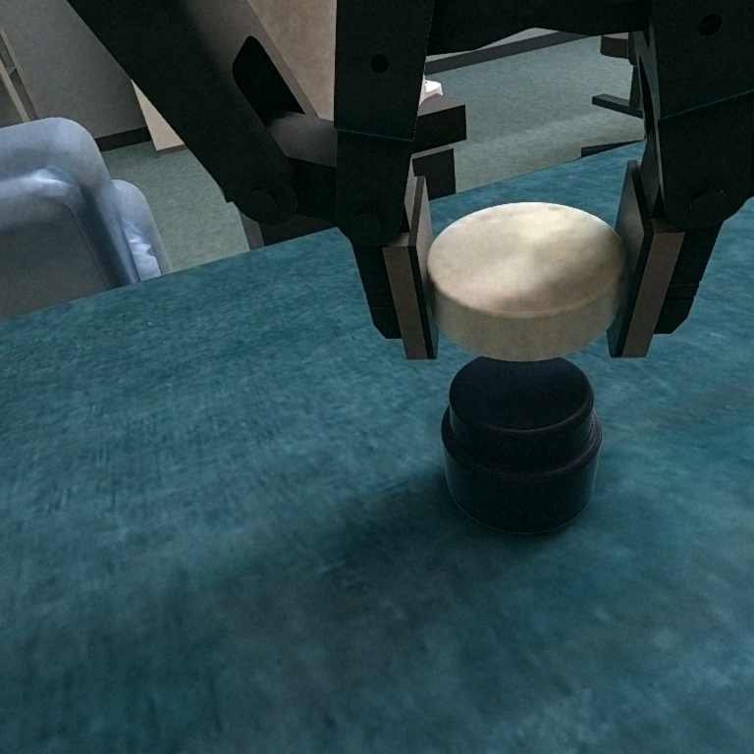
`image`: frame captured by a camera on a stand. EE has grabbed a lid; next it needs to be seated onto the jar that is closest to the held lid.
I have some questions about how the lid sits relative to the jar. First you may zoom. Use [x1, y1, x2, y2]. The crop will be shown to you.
[430, 190, 720, 480]
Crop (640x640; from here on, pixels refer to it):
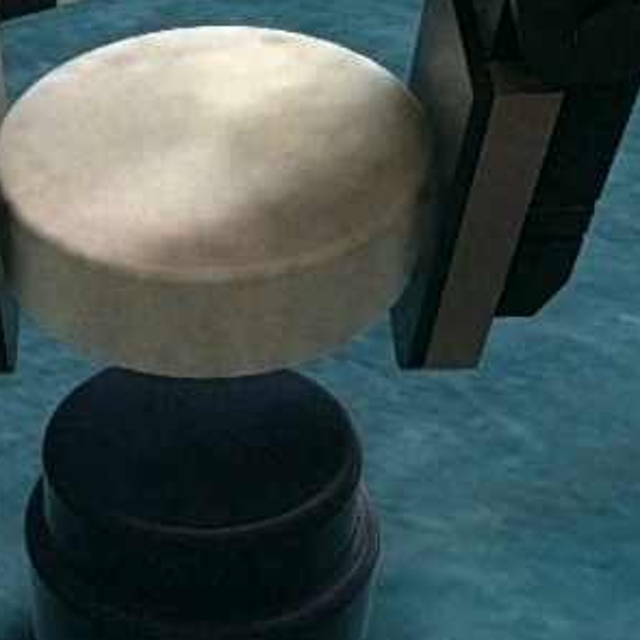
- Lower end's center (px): (202, 240)
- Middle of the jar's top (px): (198, 432)
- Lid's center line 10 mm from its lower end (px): (204, 157)
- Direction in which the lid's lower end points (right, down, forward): [0.15, 0.69, 0.71]
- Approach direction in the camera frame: [0.14, 0.78, 0.61]
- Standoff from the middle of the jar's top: 23.3 mm
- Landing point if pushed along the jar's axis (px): (199, 421)
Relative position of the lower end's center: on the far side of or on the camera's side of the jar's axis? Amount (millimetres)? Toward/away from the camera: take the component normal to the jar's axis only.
Far side, 2.0 mm
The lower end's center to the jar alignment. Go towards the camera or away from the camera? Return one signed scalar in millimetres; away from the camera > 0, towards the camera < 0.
-2.0
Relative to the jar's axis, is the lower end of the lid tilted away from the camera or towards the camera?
Away
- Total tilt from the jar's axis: 8 deg
